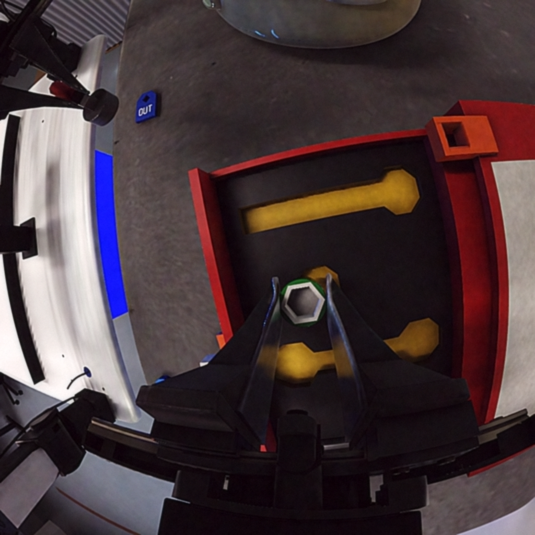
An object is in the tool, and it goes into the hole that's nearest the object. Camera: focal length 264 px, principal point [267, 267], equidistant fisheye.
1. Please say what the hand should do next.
Tilt the object's rear end 6° toward the bottom of the picture, pivoting on its leading end. Move the object 8 mm to the right and 3 mm toward the top of the picture. Then push it straight in.
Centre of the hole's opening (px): [318, 287]
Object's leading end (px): [303, 297]
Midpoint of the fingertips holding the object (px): [302, 286]
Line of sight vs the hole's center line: 11°
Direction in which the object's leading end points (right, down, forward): [0.16, -0.01, 0.99]
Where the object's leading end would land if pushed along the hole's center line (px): [305, 292]
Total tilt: 7°
